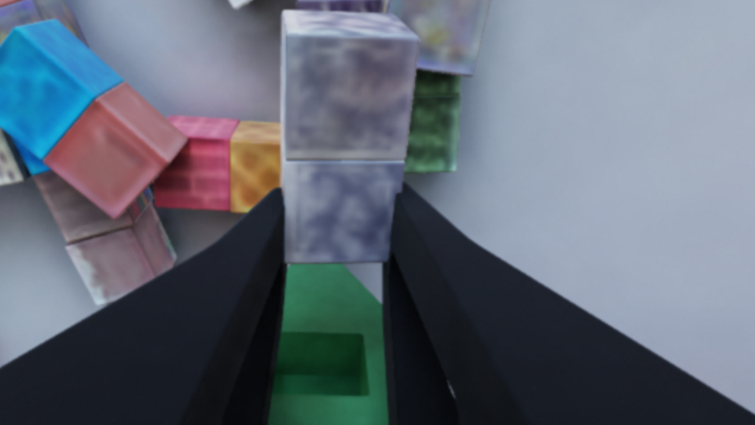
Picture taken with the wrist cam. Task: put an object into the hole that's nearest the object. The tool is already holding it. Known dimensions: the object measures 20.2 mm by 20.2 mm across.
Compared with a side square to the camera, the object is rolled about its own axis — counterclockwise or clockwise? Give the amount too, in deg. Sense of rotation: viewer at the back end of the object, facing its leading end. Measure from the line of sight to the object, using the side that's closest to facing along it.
counterclockwise, 8 degrees
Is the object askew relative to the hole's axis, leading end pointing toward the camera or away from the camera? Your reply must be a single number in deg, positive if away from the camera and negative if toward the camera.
5
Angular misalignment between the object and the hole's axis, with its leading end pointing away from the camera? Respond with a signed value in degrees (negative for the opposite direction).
5
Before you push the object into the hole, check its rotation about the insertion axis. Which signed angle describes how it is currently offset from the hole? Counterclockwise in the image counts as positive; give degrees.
+6°
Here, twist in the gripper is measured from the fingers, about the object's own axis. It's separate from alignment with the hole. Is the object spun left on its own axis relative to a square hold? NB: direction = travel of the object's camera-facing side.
no
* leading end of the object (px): [333, 236]
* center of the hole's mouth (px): [316, 361]
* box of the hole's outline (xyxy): [260, 331, 369, 396]
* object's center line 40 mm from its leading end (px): [346, 23]
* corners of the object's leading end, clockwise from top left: [279, 213], [375, 212], [394, 264], [283, 265]
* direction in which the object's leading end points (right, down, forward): [-0.05, 0.87, 0.49]
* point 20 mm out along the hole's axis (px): [319, 280]
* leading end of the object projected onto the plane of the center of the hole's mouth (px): [326, 363]
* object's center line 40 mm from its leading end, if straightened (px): [344, 20]
